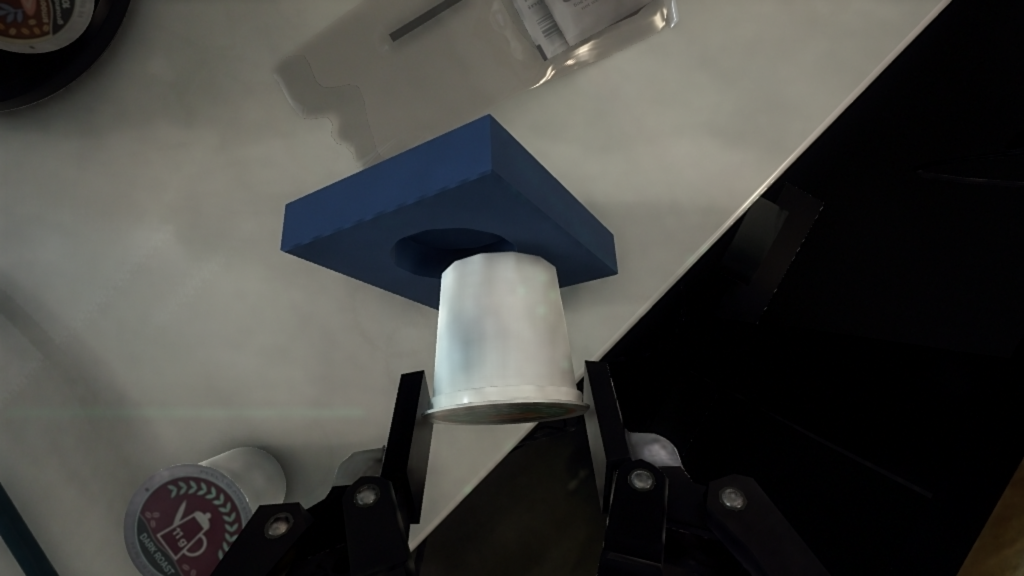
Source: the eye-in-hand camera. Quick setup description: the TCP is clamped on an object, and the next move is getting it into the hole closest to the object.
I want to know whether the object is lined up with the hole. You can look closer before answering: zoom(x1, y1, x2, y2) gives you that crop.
zoom(330, 140, 660, 470)
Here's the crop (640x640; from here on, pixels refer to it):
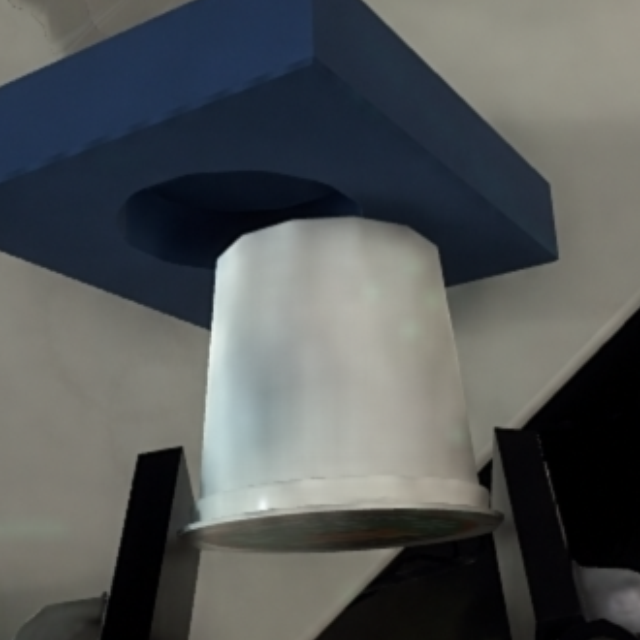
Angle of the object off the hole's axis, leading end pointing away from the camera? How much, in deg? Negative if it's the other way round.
0
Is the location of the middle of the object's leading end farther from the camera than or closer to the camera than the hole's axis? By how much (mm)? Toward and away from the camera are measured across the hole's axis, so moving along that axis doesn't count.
Farther, 9 mm
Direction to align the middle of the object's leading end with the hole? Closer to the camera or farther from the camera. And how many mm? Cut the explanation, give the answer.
Closer, 9 mm
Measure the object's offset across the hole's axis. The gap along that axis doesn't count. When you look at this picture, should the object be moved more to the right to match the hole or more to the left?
left
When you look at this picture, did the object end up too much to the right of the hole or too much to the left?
right
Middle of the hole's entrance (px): (241, 226)
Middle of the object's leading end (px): (328, 259)
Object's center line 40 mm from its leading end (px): (339, 498)
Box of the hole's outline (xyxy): [114, 170, 362, 271]
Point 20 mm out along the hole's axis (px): (242, 345)
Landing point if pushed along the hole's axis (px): (327, 244)
